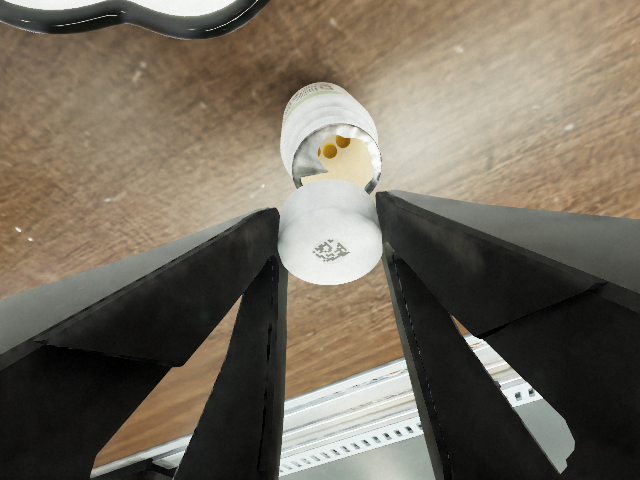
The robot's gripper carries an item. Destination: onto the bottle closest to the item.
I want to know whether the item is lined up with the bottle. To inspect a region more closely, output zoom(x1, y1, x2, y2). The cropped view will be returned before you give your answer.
zoom(200, 30, 460, 290)
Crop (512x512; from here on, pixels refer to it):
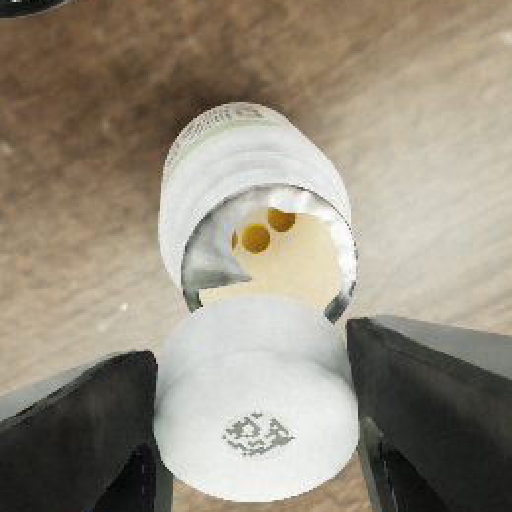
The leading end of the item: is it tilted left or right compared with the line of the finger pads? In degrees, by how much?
0°
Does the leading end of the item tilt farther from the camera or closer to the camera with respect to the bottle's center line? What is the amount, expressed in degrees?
closer, 6°
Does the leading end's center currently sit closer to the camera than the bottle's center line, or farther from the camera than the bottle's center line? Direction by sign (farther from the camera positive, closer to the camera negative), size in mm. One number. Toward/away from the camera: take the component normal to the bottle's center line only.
11.9
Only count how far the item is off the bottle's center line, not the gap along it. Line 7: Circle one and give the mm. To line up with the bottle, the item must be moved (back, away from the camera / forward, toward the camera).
Forward, toward the camera, 11.9 mm
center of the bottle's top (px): (270, 278)
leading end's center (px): (253, 376)
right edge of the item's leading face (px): (348, 356)
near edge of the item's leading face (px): (228, 295)
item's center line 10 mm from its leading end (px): (256, 426)
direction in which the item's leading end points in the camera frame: [-0.02, -0.66, 0.75]
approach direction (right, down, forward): [-0.08, -0.57, 0.82]
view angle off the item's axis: 38°
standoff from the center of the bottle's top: 2.3 mm
